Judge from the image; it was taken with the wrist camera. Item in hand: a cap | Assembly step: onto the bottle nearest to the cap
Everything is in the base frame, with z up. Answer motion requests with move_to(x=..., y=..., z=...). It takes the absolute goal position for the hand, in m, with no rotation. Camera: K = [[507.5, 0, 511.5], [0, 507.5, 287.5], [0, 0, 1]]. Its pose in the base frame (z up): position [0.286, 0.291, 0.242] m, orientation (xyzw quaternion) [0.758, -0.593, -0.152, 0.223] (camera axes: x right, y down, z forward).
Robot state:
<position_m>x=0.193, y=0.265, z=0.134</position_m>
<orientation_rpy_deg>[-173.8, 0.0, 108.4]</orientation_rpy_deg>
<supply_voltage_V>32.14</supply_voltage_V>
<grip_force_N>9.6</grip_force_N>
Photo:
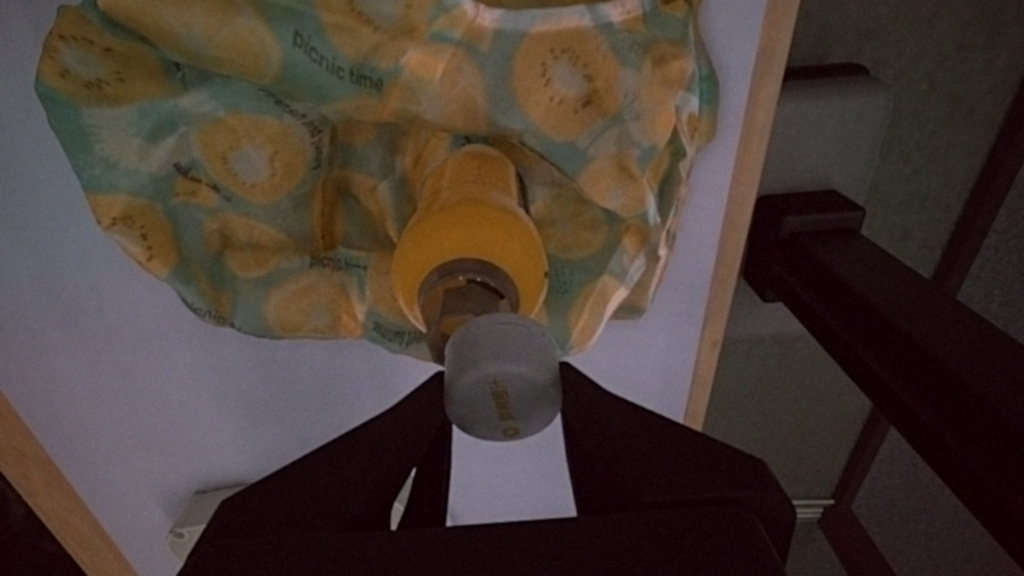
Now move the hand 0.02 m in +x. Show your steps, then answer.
Now at x=0.193, y=0.265, z=0.134
Move by x=0.020, y=0.000, z=0.000
x: 0.193 + 0.020 = 0.213
y: 0.265 + 0.000 = 0.265
z: 0.134 + 0.000 = 0.134
Final answer: move_to(x=0.213, y=0.265, z=0.134)
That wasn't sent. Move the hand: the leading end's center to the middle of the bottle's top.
move_to(x=0.182, y=0.274, z=0.118)
